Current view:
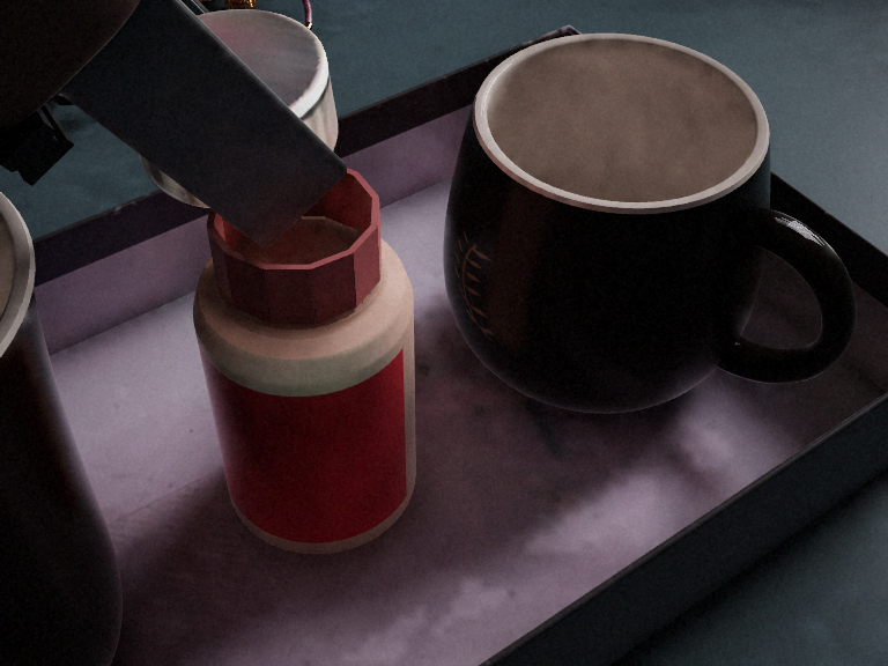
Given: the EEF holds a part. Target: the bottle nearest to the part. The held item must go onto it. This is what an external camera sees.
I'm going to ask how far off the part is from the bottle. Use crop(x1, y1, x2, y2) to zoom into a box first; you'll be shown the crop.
crop(0, 0, 500, 500)
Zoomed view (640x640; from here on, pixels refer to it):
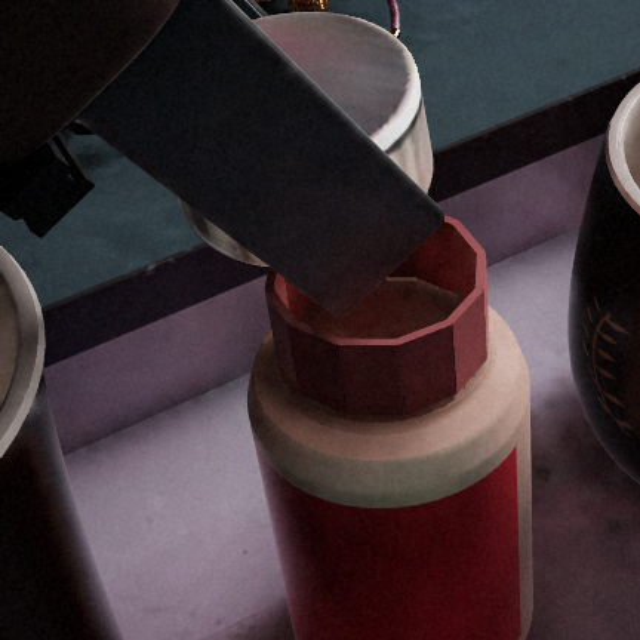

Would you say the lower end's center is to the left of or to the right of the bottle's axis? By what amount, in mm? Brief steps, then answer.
Lower end at [308, 182], bottle at [376, 270]
Gap along the axis ≈ 6.0 mm
Pushed straight on, it lands at [312, 212]
Its miss has a component of 55.8 px to the left
Scale that way ≈ 6.24 px/mm
Offset = 55.8 / 6.24 = 8.9 mm
Answer: left, 8.9 mm

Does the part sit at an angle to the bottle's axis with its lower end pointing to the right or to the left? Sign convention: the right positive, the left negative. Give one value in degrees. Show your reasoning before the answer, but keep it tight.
Lower end at [308, 182]
10 mm back along its center line: [296, 134]
If it were straight, that would be at [301, 131]
The difference has a component of 5.3 px to the left
At about 6.44 px/mm, that's 5.3 / 6.44 = 0.8 mm
Its back end leans asin(0.8 / 10) = 5° that way, so its lower end points to the right
Answer: 5

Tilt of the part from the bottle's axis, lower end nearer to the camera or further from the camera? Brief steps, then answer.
Lower end at [308, 182]
10 mm back along its center line: [296, 134]
If it were straight, that would be at [301, 131]
The difference has a component of 1.8 px nearer to the camera
At about 3.74 px/mm, that's 1.8 / 3.74 = 0.5 mm
Its back end leans asin(0.5 / 10) = 3° that way, so its lower end points further from the camera
Answer: further

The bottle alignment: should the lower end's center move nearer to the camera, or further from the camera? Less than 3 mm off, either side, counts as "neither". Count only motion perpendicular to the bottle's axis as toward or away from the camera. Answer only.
nearer

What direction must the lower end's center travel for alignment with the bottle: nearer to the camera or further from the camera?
nearer
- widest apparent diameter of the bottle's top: 222 px
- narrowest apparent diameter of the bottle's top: 143 px
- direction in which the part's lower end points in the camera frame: [0.06, 0.64, 0.77]
